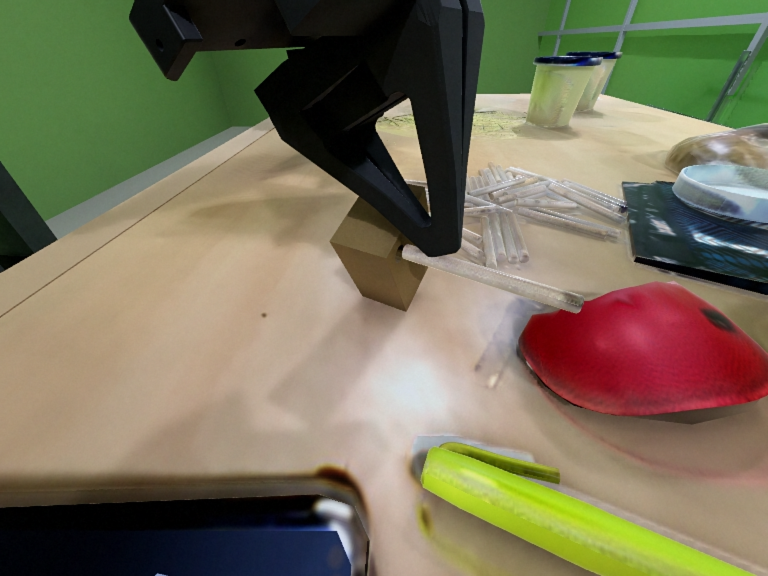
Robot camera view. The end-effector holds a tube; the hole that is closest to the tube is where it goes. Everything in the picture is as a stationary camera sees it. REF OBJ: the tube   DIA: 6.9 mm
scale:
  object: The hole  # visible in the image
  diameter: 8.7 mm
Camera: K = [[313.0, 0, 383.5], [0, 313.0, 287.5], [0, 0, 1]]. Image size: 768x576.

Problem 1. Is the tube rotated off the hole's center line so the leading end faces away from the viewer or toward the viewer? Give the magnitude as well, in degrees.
toward, 1 degree
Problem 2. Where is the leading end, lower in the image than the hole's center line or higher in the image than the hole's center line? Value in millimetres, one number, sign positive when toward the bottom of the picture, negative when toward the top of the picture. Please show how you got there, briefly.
Leading end at [404, 251], hole at [399, 253]
Gap along the axis ≈ 2.8 mm
Pushed straight in, it lands at [399, 249]
Its miss has a component of 4.0 px toward the top of the picture
Scale that way ≈ 2.19 px/mm
Offset = 4.0 / 2.19 = 1.8 mm
=> -1.8
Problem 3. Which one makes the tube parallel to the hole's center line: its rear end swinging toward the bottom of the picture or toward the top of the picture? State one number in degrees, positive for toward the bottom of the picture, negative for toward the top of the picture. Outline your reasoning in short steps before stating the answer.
Leading end at [404, 251]
50 mm back along its center line: [518, 286]
If it were straight, that would be at [519, 283]
The difference has a component of 2.9 px toward the bottom of the picture
At about 2.58 px/mm, that's 2.9 / 2.58 = 1.1 mm
Its rear end leans asin(1.1 / 50) = 1° that way, so its leading end points toward the top of the picture
=> -1
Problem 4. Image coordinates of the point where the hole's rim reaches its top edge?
[402, 244]
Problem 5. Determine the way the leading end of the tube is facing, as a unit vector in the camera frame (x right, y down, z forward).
[-0.87, -0.32, 0.38]
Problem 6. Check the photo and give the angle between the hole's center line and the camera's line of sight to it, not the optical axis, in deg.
68 degrees
